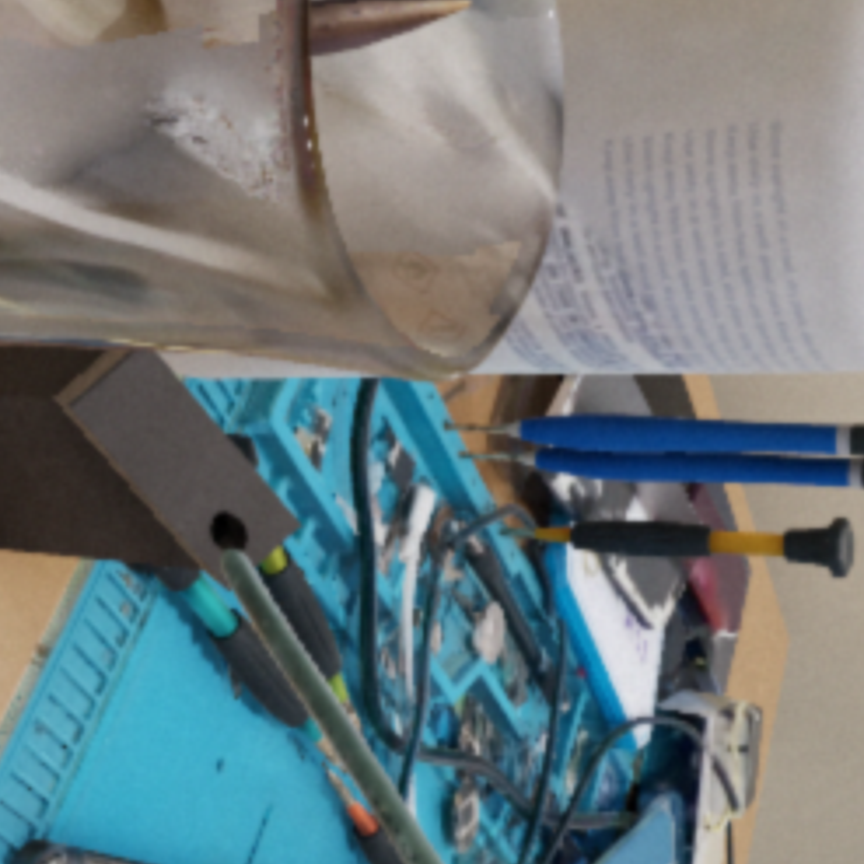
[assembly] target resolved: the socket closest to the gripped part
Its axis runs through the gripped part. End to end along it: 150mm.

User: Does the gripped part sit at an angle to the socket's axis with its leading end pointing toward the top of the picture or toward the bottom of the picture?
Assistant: up
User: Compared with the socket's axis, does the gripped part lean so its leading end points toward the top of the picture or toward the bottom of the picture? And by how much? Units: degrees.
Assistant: 14° up
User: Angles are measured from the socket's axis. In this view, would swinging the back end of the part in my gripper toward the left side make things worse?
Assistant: No
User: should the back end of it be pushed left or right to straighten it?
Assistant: left
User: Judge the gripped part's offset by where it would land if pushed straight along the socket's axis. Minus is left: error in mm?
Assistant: -6.2 mm
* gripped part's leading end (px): (231, 560)
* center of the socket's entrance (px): (229, 533)
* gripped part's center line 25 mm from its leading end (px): (275, 631)
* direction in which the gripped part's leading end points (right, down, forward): [-0.25, -0.32, 0.91]
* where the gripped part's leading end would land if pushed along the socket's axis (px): (194, 533)
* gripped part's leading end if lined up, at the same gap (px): (270, 559)
